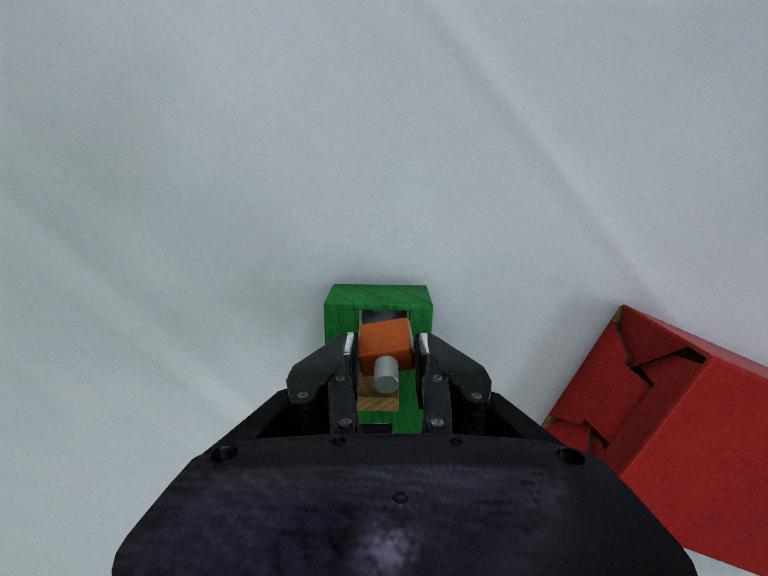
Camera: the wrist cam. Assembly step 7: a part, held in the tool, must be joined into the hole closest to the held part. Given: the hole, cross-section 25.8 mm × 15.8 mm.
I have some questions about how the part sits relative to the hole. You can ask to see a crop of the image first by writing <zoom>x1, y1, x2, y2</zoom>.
<zoom>340, 270, 470, 400</zoom>
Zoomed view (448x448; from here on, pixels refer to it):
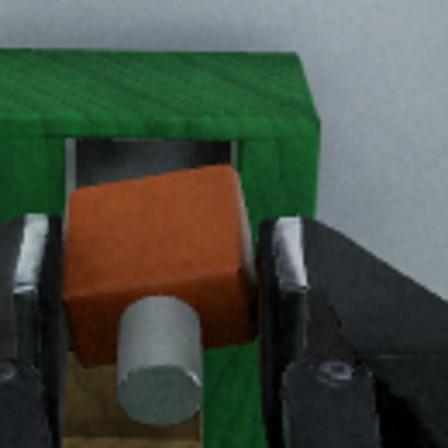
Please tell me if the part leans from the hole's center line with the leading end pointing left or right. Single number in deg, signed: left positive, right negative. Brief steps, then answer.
Leading end at (158, 208)
30 mm back along its center line: (159, 359)
If it were straight, that would be at (155, 312)
The difference has a component of 5.7 px right
At about 8.46 px/mm, that's 5.7 / 8.46 = 0.7 mm
Its tail end leans asin(0.7 / 30) = 1° that way, so its leading end points left
So: 1
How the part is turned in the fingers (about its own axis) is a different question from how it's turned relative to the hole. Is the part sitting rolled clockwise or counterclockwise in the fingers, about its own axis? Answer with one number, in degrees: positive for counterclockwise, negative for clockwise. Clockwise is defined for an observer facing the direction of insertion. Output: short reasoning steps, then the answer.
Across its leading end, its midline runs from (78, 222) to (240, 194)
Square in the fingers, that would run from (76, 208) to (241, 209)
So it's rolled about 12° counterclockwise
So: 12
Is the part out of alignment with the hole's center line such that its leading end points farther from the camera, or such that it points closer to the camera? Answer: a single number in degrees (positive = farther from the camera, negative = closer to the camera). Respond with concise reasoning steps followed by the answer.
If it were straight, the part would be seen about 24° from end-on
It's seen about 37° from end-on
Its tail end leans 37 - 24 = 13° farther from the camera, so its leading end points closer to the camera
So: -13
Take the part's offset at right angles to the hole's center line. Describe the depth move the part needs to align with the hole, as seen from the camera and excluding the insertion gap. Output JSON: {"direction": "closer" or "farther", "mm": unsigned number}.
{"direction": "farther", "mm": 4.0}
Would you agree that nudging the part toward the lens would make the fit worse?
Yes
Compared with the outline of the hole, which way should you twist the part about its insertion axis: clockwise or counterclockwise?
Twist it clockwise.
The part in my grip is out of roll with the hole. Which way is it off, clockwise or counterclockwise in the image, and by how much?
Counterclockwise, by 12°.
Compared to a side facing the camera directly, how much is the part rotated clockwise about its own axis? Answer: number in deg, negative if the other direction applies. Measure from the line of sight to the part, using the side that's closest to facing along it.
-11
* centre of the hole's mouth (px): (151, 190)
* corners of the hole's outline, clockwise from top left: (63, 138), (240, 140), (236, 241), (64, 238)
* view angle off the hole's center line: 23°
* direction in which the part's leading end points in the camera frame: [0.00, -0.50, 0.87]
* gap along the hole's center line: 15.9 mm
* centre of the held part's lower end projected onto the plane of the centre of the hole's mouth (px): (160, 166)
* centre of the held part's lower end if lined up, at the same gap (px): (149, 234)
